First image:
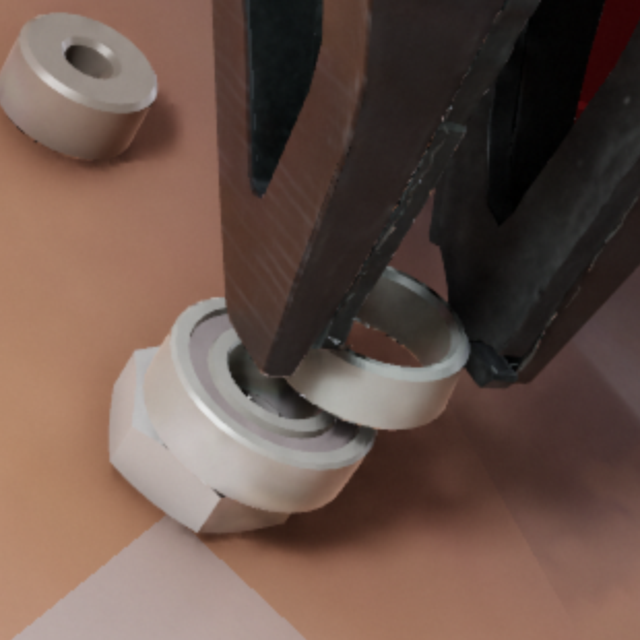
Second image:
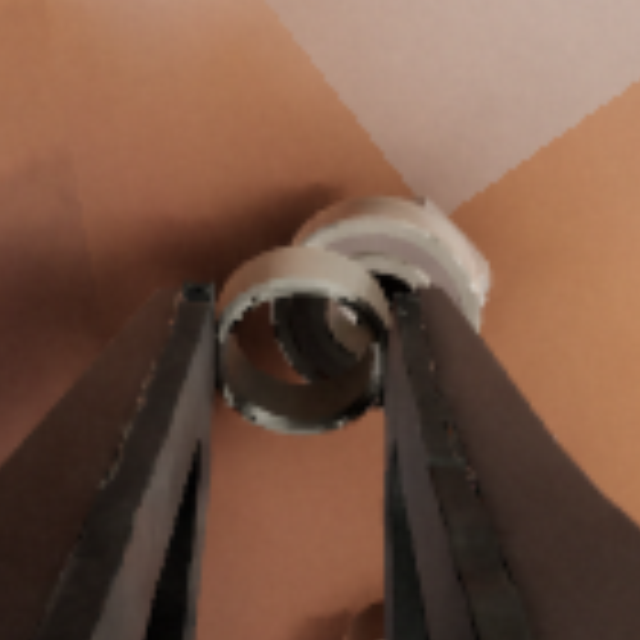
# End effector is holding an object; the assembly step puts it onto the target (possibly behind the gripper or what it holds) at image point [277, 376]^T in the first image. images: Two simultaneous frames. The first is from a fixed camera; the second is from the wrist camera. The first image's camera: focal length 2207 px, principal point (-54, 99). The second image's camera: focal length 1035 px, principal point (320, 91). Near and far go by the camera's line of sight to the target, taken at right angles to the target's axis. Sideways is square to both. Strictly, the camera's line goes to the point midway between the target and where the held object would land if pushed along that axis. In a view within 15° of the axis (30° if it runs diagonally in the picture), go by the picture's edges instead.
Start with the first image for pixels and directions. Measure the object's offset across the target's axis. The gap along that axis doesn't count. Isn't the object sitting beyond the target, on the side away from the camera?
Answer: Yes

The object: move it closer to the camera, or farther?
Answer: Closer

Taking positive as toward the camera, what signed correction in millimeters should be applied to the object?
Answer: +4.0 mm

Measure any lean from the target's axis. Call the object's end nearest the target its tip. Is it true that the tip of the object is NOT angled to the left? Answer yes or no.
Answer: yes

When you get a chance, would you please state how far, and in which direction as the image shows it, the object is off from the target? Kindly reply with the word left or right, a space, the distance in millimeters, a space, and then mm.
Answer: right 5.8 mm

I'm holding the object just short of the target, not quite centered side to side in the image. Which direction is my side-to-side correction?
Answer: Leftward.
